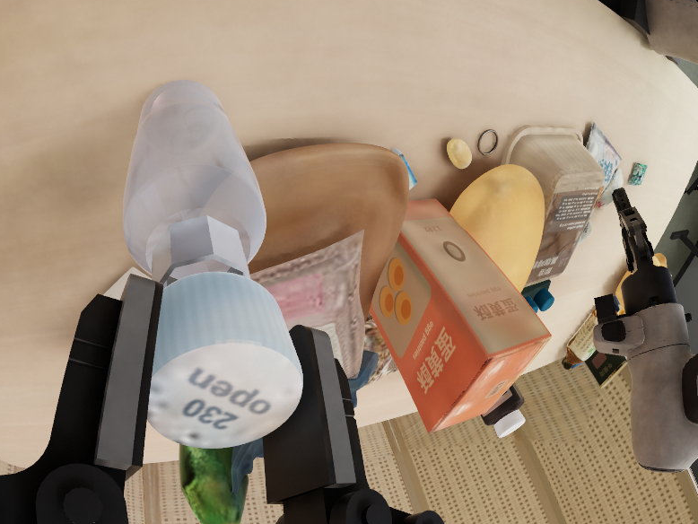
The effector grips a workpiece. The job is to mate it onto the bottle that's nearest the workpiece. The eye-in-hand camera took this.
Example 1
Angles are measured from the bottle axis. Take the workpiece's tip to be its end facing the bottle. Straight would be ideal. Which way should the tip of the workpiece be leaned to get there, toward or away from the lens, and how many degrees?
Toward the lens, 11°
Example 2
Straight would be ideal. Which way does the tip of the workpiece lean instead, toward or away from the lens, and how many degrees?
Away from the lens, 11°
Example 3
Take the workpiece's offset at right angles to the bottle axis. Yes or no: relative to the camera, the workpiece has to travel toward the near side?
No
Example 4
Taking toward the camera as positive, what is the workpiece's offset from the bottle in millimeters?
3.6 mm
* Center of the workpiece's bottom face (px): (211, 332)
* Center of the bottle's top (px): (204, 295)
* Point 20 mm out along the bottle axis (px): (212, 354)
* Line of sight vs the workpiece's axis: 39°
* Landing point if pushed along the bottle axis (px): (204, 285)
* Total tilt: 11°
